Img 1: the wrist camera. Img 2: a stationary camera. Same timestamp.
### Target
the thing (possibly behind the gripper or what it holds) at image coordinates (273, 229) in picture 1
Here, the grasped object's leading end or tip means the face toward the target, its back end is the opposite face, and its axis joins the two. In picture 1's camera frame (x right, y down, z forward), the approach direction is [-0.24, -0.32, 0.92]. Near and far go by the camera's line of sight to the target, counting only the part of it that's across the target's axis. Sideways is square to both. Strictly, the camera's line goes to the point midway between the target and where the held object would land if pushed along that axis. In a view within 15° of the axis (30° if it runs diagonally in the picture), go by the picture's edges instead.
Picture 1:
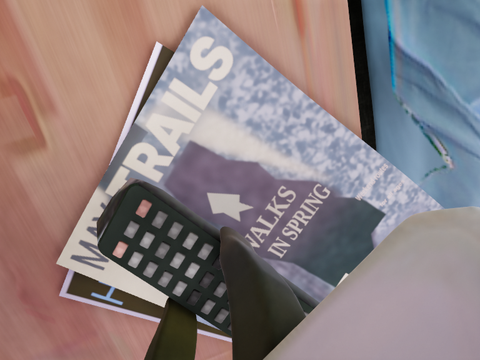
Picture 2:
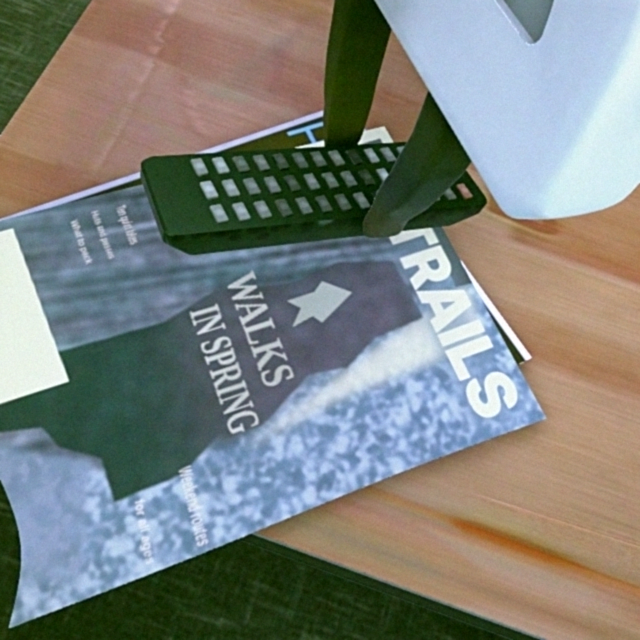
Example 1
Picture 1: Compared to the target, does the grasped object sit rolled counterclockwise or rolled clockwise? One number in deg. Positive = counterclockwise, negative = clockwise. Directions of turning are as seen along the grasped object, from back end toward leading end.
-2

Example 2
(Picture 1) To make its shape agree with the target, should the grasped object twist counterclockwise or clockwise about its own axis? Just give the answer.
counterclockwise

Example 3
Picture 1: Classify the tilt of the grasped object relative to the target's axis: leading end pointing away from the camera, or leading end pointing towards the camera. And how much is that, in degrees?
8° away

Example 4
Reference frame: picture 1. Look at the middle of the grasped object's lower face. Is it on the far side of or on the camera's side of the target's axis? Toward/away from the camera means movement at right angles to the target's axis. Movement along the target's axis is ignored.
camera's side

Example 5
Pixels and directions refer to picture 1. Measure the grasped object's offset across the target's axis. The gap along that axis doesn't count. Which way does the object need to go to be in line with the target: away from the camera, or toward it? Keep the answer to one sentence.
It needs to go away from the camera.

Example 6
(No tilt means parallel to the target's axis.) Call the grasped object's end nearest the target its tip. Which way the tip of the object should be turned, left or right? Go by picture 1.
It should be turned to the left.
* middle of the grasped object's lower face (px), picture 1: (234, 277)
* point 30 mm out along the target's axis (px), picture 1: (285, 247)
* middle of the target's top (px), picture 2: (241, 328)
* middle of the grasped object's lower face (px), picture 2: (321, 207)
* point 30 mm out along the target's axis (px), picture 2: (241, 307)
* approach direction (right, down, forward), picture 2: [-0.11, 0.37, 0.92]
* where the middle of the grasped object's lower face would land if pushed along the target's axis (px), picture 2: (307, 273)
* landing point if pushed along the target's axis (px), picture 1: (214, 224)
